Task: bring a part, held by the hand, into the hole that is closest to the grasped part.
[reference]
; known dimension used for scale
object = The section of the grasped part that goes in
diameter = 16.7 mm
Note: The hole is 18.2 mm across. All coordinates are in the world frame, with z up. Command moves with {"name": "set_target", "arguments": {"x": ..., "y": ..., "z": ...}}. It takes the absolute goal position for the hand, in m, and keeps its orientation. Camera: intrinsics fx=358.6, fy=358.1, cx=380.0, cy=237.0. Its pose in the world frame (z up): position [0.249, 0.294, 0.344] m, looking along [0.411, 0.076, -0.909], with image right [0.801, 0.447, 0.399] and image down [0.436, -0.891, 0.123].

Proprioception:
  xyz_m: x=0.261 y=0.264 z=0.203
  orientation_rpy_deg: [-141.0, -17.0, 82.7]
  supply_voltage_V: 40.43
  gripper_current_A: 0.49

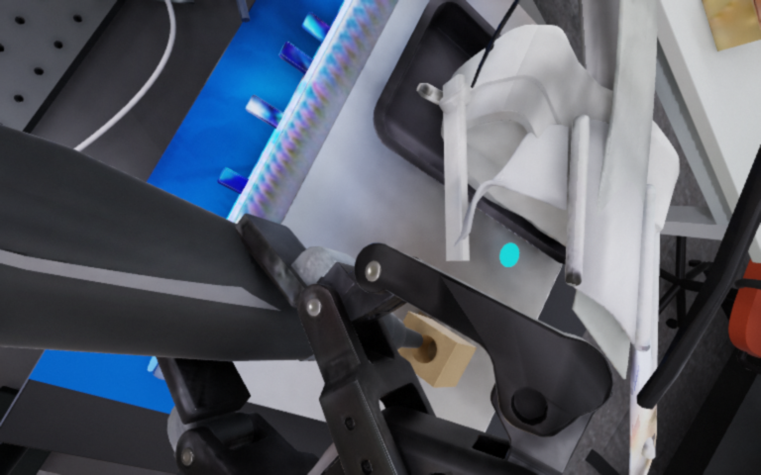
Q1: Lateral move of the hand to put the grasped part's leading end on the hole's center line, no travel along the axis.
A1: {"name": "set_target", "arguments": {"x": 0.263, "y": 0.261, "z": 0.206}}
